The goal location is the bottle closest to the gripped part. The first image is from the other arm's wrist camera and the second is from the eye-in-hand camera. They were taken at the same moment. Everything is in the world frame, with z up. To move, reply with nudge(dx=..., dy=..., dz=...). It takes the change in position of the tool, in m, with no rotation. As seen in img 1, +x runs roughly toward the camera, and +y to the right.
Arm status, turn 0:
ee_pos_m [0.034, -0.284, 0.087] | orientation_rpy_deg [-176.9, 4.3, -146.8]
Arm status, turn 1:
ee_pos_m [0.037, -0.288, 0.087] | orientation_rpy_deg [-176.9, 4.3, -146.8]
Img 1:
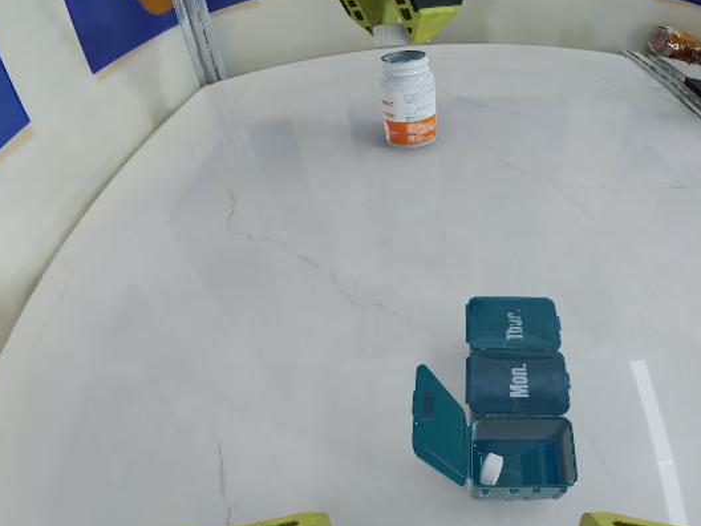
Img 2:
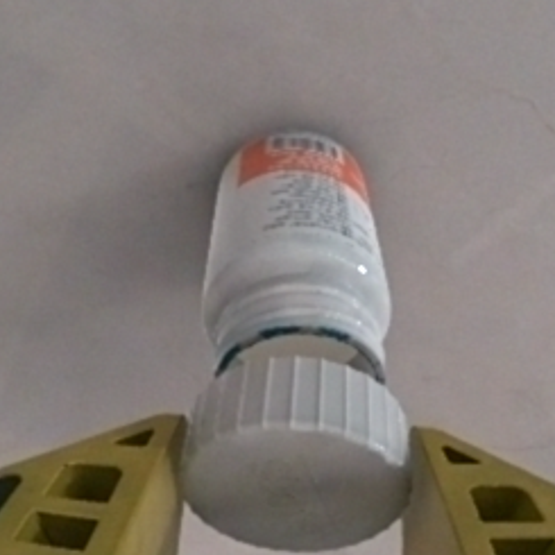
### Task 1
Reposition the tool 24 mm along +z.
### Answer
nudge(dx=0.000, dy=0.000, dz=0.024)
